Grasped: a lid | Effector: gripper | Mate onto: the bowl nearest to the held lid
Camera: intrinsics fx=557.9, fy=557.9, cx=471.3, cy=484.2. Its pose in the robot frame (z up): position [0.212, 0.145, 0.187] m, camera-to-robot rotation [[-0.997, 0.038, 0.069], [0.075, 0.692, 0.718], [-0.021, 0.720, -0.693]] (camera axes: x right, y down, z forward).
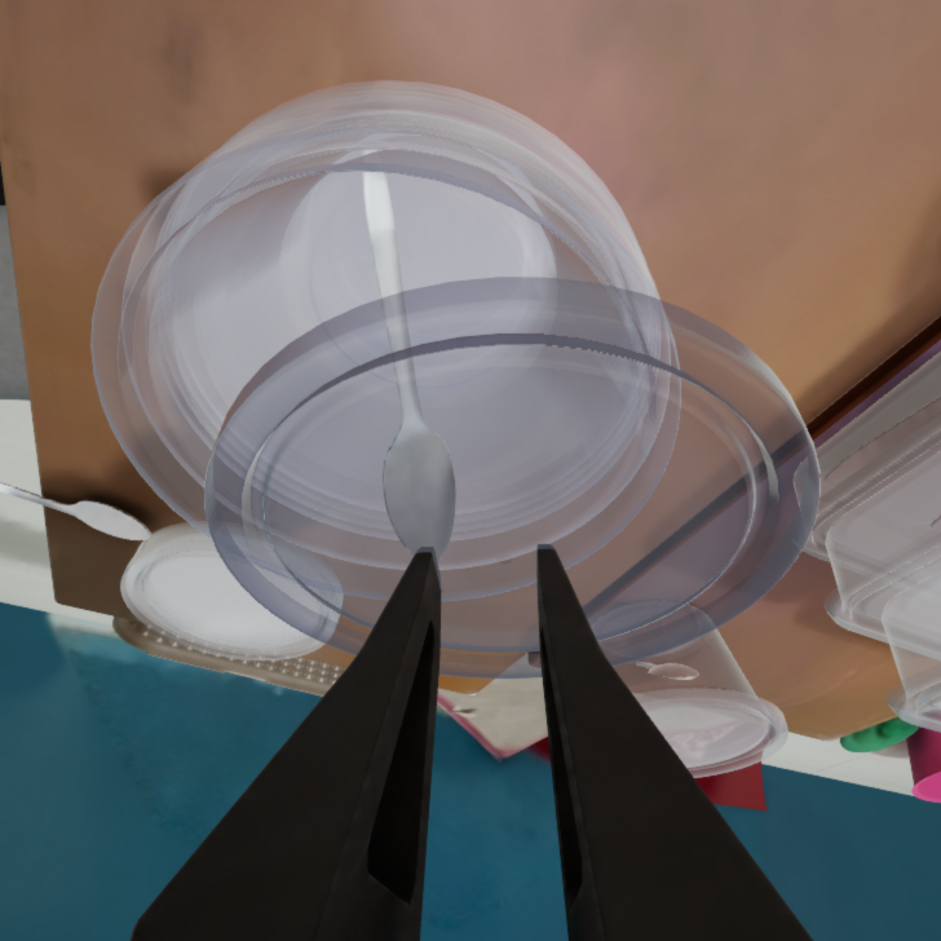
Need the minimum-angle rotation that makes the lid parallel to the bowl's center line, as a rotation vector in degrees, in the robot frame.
[3, 0, 0]
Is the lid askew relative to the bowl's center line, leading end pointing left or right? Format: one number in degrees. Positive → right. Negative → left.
0
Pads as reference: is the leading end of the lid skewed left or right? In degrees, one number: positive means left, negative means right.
+1
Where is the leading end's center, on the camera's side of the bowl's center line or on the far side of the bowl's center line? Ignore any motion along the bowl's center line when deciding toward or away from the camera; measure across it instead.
Far side
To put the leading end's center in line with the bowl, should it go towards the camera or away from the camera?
Towards
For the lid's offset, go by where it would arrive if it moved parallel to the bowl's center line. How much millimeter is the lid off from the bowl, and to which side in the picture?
25 mm to the right
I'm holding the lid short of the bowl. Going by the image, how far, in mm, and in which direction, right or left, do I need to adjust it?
25 mm, left
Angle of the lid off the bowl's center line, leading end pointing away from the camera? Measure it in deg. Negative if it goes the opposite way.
-3
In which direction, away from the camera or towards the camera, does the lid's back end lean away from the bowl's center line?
Away
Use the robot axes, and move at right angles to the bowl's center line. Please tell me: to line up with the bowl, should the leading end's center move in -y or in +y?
-y
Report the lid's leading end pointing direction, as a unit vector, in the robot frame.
[0.00, -0.05, -1.00]
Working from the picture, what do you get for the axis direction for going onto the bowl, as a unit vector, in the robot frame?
[0.00, 0.00, -1.00]
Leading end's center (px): x=504, y=536
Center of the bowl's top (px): x=394, y=454
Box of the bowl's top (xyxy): [88, 140, 678, 602]
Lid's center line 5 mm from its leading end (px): x=504, y=555
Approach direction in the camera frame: [0.02, -0.72, 0.69]
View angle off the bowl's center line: 44°
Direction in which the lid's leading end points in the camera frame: [0.02, -0.75, 0.66]
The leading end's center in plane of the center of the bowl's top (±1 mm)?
No
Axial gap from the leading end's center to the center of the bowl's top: 10 mm
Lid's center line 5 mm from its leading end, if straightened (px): x=504, y=554
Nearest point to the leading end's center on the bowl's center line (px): x=388, y=487
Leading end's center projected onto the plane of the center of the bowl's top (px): x=503, y=503
